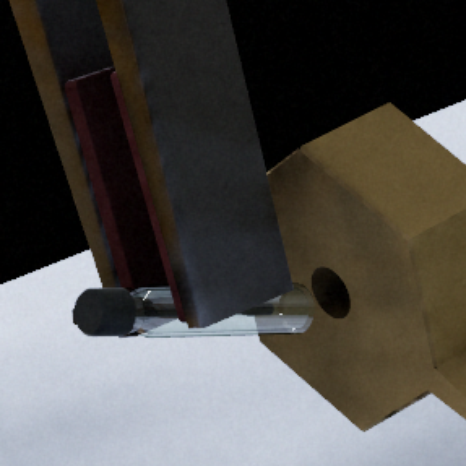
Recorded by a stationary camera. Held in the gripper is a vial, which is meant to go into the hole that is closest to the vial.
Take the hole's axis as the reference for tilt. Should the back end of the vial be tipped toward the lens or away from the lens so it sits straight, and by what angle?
Away from the lens, 14°

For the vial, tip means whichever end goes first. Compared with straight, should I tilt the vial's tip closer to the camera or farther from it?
Closer to the camera.

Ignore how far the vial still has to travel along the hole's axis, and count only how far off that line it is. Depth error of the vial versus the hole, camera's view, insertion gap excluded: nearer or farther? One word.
nearer

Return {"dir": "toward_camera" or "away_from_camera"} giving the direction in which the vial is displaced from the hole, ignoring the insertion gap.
{"dir": "toward_camera"}

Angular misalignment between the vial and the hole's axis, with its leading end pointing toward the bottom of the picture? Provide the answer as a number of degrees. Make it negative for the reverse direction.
19

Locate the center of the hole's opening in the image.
[330, 292]

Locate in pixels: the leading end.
[298, 308]

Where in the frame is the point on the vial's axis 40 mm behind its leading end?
[123, 311]

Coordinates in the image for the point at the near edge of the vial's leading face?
[316, 301]

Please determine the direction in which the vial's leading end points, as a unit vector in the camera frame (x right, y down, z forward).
[0.64, -0.01, 0.77]

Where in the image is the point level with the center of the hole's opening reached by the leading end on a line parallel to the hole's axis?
[332, 290]

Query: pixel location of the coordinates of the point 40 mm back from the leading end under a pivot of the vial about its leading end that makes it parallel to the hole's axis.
[121, 403]
